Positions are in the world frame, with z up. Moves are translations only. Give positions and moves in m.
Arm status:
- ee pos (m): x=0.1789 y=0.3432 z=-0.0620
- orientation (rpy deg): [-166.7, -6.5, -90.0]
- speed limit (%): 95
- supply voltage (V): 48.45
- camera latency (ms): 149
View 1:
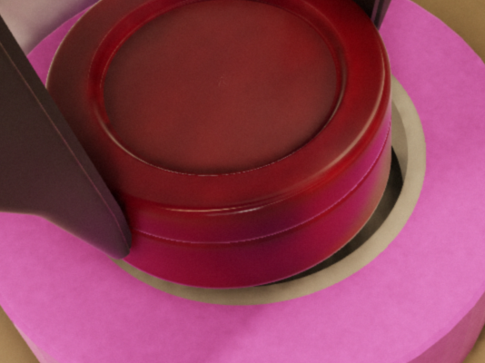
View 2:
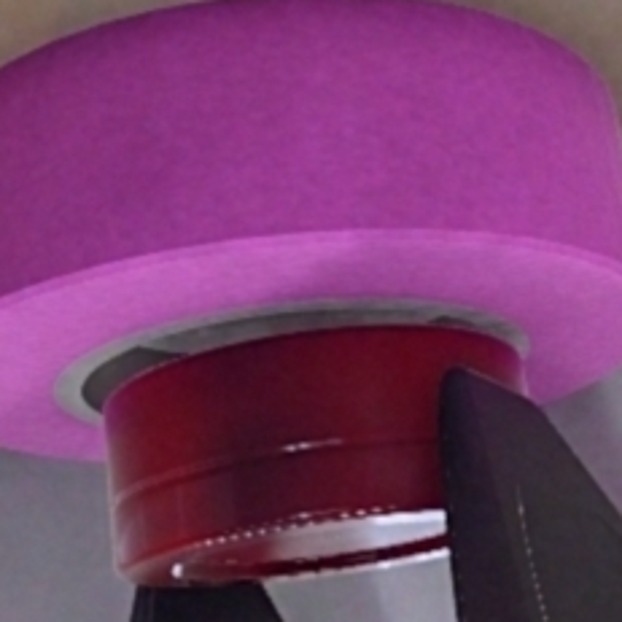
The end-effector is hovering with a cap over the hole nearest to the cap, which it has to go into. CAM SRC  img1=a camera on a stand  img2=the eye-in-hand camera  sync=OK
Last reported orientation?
[-166.7, -6.5, -90.0]

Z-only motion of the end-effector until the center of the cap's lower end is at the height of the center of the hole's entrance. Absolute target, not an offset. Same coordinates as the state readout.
x=0.1789 y=0.3432 z=-0.0640
